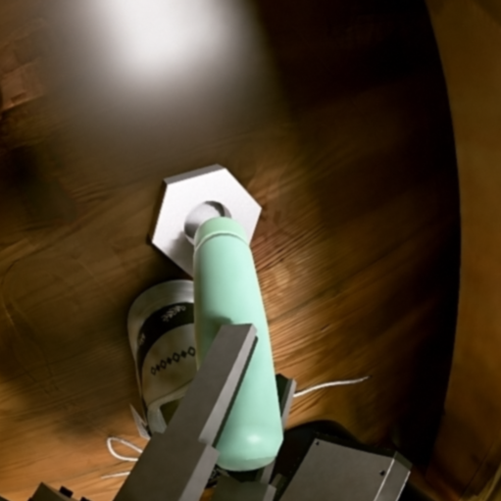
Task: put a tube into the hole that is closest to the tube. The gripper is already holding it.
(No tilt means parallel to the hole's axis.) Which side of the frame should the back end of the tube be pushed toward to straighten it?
Right
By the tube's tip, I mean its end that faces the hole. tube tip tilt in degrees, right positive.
14
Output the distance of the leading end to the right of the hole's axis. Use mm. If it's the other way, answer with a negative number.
-0.3
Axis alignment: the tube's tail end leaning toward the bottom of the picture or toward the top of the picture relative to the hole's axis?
down
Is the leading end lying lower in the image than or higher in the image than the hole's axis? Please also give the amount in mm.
higher, 0.3 mm
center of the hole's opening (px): (208, 225)
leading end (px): (220, 238)
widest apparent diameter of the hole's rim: 50 px
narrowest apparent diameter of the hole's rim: 46 px
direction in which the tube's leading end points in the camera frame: [-0.04, -0.38, 0.92]
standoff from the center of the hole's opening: 30.3 mm
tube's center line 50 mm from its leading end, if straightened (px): (247, 270)
